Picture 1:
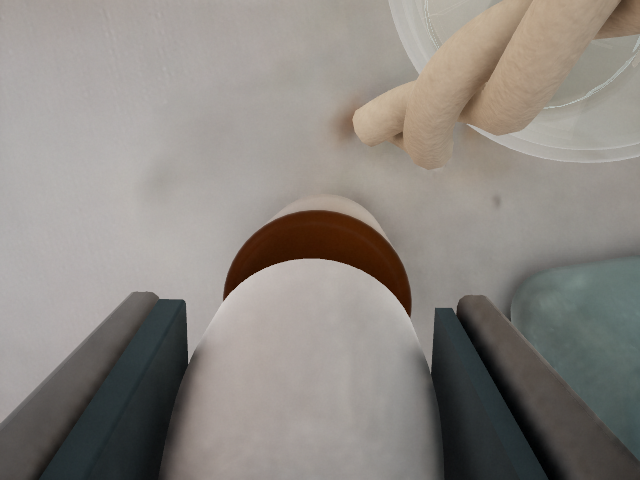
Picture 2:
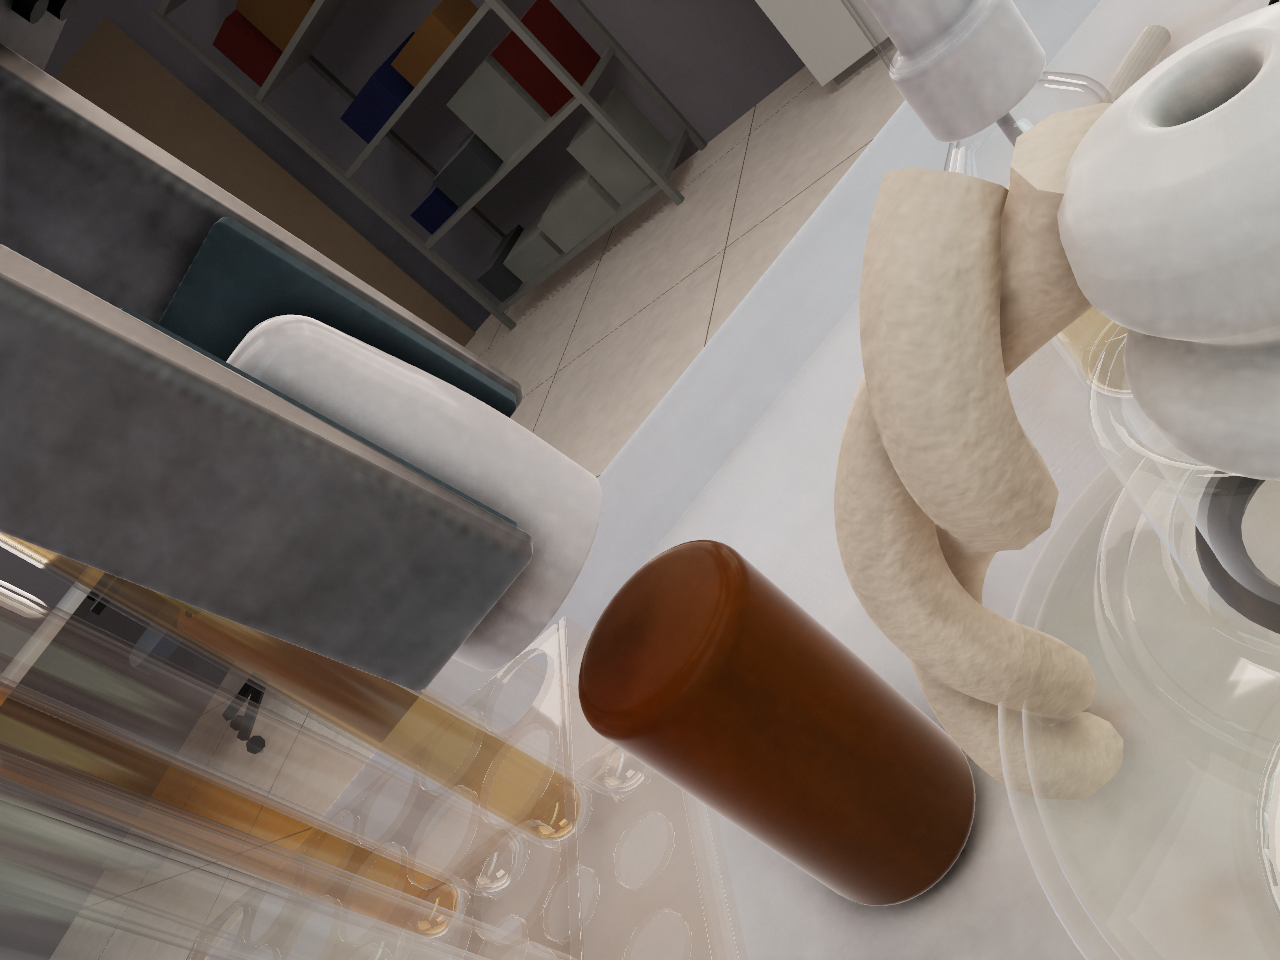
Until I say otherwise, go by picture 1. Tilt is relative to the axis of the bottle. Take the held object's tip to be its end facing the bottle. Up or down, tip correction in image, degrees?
Down 6°
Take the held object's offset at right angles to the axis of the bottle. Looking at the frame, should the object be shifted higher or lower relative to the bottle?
Higher
